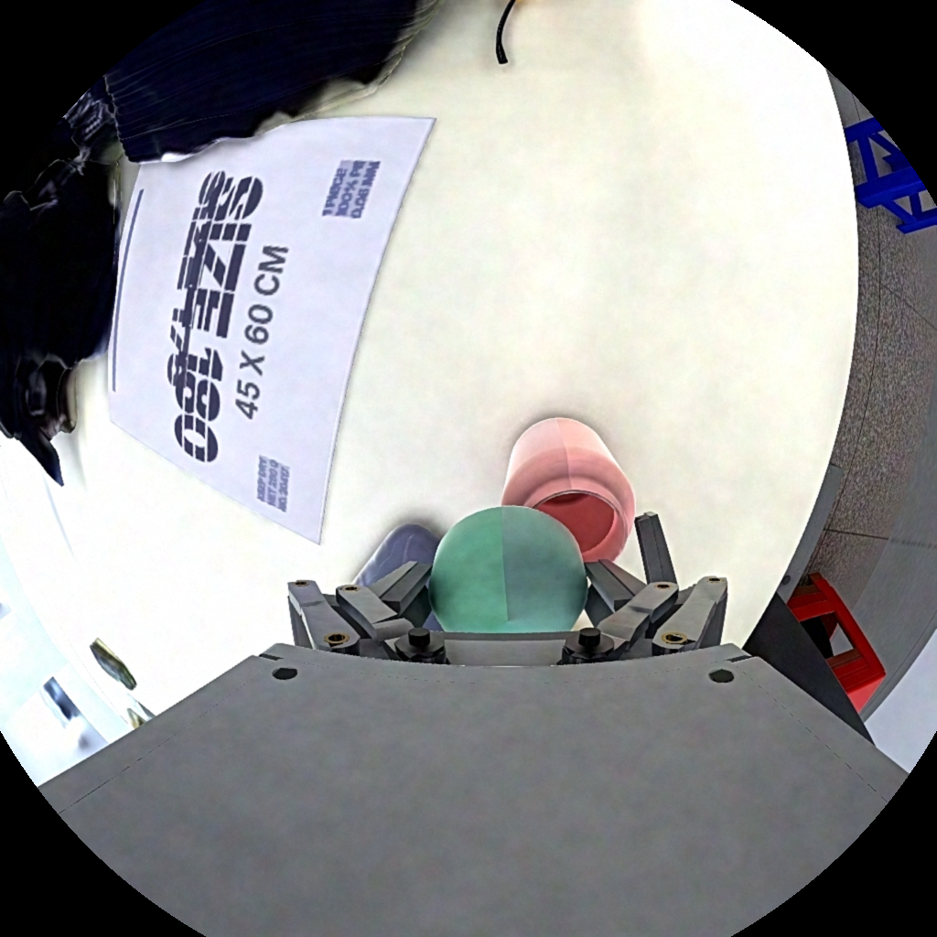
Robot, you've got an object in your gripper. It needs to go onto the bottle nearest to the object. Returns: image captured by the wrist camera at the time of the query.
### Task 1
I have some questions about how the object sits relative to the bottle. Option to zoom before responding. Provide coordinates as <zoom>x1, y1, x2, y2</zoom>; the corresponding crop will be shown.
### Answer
<zoom>330, 260, 720, 650</zoom>
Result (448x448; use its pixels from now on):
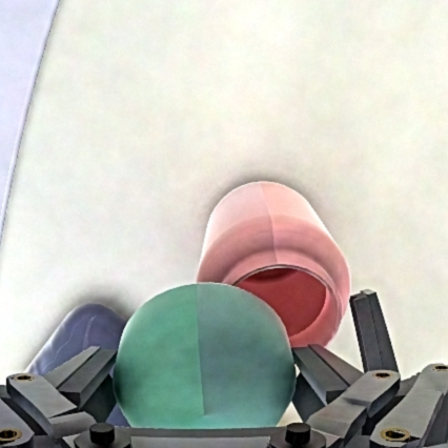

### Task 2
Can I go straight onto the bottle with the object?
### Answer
No. Swing the object's back end 4 degrees left, pivoting on its leading end. Move the object 32.7 mm right and 12.3 mm towards the camera. Then push it straight on.

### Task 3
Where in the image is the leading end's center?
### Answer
(204, 353)

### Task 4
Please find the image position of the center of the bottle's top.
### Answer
(278, 319)

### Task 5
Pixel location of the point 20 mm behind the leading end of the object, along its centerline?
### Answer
(204, 380)

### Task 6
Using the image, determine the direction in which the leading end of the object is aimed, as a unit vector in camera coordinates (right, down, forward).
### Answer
[0.09, -0.32, 0.94]

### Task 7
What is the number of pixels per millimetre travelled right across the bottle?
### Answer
2.3

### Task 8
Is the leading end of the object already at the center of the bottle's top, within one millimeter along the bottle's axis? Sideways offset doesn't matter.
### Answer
No

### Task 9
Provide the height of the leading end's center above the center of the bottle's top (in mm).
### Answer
7.7

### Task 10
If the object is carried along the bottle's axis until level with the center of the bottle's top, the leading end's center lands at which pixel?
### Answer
(205, 344)

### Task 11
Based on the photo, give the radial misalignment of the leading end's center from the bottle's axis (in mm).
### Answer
35.0
